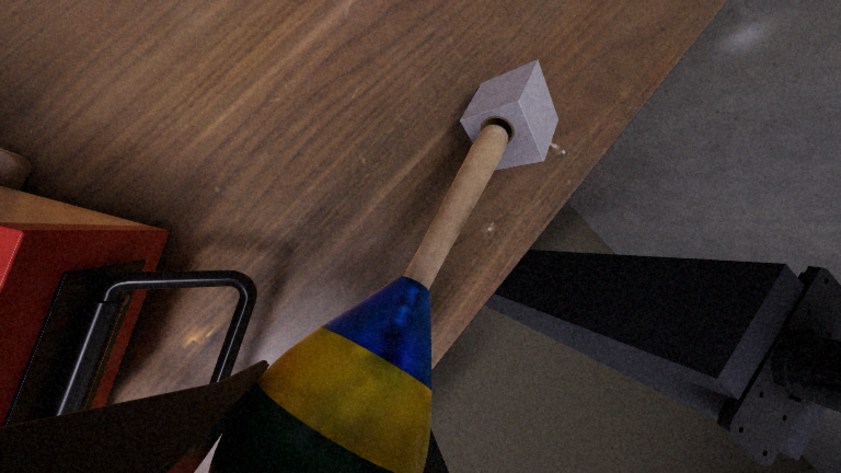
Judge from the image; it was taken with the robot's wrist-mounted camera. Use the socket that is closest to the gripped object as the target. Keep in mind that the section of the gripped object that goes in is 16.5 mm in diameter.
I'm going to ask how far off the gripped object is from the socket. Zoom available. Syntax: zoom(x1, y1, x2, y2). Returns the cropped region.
zoom(430, 70, 590, 230)
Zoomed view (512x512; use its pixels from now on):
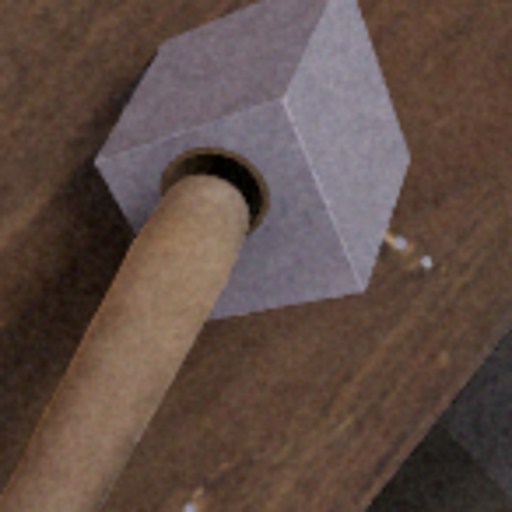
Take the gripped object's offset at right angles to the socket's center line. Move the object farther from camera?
Yes
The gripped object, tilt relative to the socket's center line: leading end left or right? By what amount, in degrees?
Right, 1.9°
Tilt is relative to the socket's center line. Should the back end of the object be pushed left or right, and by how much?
Right, 1.9°
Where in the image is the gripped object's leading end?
(211, 204)
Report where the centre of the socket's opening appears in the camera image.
(213, 196)
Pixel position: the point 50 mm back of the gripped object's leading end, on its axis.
(99, 410)
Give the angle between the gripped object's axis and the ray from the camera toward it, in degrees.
39.9°
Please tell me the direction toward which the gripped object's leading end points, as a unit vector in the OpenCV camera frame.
[0.45, -0.77, 0.46]
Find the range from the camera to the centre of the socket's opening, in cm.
18.8 cm
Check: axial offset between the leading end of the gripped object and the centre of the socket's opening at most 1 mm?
No
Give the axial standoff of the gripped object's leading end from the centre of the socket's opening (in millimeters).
7.4 mm
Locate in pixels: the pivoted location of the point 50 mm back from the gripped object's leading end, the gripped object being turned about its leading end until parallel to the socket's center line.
(109, 417)
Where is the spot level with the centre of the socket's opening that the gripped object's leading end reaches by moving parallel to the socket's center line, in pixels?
(223, 177)
